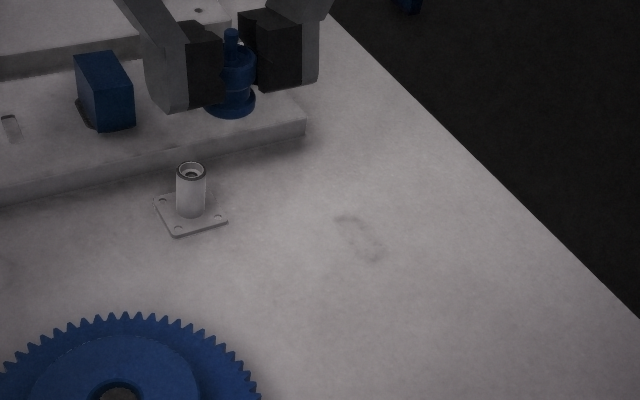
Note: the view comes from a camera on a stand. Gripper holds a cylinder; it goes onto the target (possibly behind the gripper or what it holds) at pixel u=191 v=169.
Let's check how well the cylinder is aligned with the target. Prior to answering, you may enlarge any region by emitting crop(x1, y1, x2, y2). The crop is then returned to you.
crop(150, 0, 380, 230)
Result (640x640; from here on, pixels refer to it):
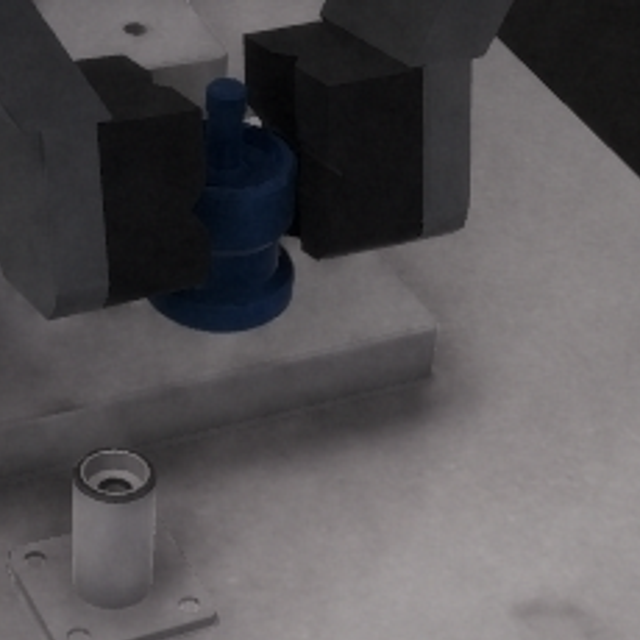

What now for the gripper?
Shift the cylinder 9.3 mm to the left and 3.1 mm toward the viewer. Then slide it straight on.

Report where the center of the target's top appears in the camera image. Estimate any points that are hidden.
(115, 471)

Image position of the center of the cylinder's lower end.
(217, 290)

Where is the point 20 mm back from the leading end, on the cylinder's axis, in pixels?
(228, 107)

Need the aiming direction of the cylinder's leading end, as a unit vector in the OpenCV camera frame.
[-0.13, 0.73, 0.67]

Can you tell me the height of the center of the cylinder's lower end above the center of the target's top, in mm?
20.8 mm

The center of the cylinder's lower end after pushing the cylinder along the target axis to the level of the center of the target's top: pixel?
(208, 456)

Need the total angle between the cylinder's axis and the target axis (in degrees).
0°
